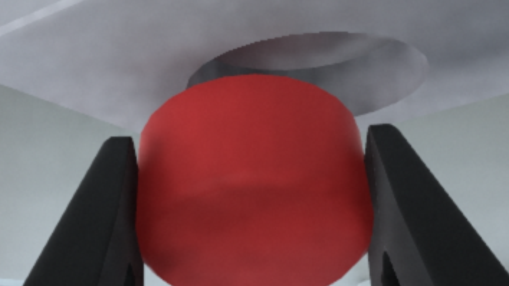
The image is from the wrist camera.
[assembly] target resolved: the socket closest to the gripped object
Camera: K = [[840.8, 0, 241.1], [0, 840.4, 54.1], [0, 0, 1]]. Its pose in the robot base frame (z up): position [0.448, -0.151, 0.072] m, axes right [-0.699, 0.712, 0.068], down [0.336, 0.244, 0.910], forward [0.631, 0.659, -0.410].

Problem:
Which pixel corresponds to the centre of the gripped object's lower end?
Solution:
[249, 150]

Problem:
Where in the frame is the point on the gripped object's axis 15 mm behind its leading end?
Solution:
[255, 245]

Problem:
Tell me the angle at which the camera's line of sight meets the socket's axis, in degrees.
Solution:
68 degrees

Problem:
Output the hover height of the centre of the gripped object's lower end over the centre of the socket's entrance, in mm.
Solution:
8 mm

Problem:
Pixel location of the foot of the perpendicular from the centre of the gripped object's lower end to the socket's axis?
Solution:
[313, 141]

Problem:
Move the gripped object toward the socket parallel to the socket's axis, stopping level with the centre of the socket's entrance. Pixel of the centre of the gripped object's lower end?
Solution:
[245, 95]

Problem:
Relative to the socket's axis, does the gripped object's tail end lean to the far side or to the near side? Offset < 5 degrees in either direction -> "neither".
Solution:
near side

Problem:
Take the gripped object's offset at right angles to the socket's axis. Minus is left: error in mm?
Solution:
-9 mm

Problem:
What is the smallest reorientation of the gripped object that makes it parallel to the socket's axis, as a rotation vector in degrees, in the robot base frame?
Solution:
[-15, 14, 0]

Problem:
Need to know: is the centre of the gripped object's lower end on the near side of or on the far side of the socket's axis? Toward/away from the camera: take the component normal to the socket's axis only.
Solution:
far side

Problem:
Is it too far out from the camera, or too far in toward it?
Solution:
Too far out from the camera, 2 mm.

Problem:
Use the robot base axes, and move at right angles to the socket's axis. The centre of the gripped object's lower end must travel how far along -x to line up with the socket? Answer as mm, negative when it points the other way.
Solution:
+8

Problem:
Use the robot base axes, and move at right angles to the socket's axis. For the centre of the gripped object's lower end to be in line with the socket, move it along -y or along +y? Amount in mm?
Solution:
+y, 4 mm

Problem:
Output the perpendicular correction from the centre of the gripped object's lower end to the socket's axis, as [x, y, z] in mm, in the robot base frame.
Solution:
[-7.7, 4.4, 0.0]
